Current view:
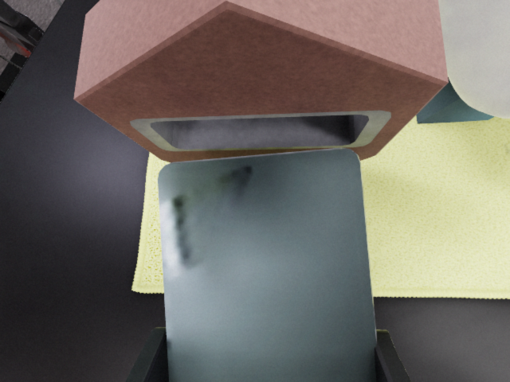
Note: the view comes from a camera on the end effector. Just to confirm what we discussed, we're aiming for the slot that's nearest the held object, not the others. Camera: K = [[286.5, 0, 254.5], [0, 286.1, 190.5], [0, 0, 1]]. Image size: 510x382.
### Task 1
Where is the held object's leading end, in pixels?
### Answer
(257, 158)

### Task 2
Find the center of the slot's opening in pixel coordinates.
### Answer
(258, 134)

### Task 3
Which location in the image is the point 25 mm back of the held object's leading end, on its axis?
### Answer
(261, 223)

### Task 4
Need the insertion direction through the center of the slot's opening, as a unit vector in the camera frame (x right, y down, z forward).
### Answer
[0.01, -0.98, 0.19]

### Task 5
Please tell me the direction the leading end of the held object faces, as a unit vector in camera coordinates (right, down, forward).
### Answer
[-0.07, -1.00, 0.05]

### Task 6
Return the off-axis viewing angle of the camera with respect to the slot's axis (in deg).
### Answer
68

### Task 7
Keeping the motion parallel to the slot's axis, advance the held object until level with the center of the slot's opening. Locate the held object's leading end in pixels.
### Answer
(257, 138)

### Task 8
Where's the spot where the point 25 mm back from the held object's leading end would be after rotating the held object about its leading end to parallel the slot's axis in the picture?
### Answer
(256, 223)

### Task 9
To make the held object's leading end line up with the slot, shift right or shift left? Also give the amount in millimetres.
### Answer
0.3 mm right

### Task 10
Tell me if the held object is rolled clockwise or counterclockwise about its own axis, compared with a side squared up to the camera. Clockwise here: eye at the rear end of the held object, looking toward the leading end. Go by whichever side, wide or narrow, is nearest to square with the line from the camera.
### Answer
counterclockwise

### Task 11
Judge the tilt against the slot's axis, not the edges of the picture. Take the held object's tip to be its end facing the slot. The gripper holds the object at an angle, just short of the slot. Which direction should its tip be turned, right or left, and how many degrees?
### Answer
Right, 5 degrees

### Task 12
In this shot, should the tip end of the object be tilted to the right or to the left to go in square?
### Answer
It should be tilted to the right.

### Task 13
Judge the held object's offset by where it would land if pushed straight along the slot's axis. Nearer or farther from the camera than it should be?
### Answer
farther

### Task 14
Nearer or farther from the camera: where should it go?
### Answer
nearer

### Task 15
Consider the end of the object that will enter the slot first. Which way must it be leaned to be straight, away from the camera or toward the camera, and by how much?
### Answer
Away from the camera, 8°

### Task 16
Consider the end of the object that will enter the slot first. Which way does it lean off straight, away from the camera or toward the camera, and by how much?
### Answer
Toward the camera, 8°
